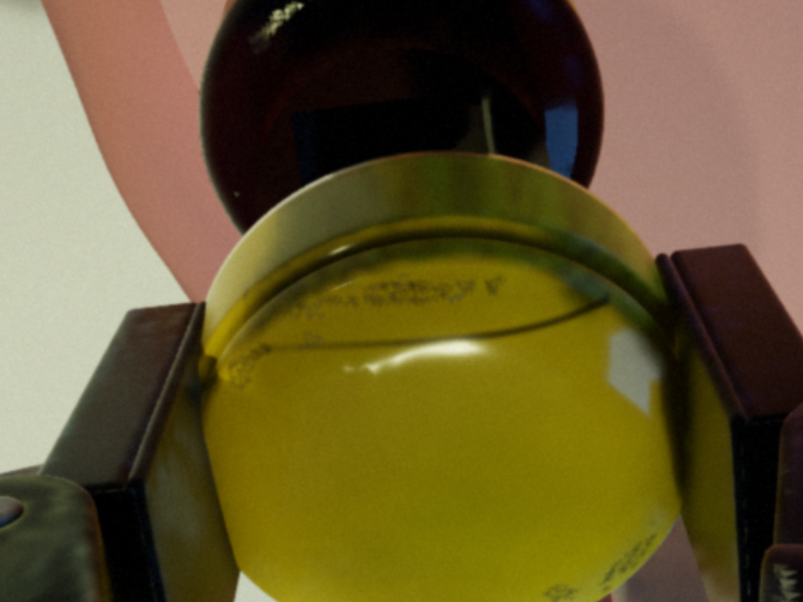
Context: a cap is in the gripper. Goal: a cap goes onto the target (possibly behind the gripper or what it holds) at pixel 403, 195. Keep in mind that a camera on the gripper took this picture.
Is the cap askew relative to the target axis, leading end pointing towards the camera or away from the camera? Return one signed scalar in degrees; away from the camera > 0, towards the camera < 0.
-11
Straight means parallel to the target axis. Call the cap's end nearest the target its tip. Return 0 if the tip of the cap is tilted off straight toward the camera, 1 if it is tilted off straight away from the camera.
0
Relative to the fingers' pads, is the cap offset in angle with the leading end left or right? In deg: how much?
1° left
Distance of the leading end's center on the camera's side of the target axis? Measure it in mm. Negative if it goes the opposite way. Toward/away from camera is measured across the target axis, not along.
-0.4
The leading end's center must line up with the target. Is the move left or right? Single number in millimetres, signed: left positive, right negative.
2.2
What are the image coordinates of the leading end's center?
(436,362)
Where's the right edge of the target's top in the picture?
(554,187)
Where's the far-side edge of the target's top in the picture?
(411,333)
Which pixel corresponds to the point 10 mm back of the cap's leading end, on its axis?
(443,435)
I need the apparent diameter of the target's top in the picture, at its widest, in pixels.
300
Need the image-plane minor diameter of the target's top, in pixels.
282
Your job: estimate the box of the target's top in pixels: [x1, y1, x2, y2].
[254, 49, 552, 331]
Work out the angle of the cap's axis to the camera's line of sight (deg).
36
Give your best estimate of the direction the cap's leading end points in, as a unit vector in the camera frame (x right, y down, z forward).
[-0.04, -0.59, 0.80]
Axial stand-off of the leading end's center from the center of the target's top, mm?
41.2 mm
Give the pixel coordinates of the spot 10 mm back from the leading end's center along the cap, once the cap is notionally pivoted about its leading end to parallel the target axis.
(440,416)
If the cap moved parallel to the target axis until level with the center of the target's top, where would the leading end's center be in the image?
(424,198)
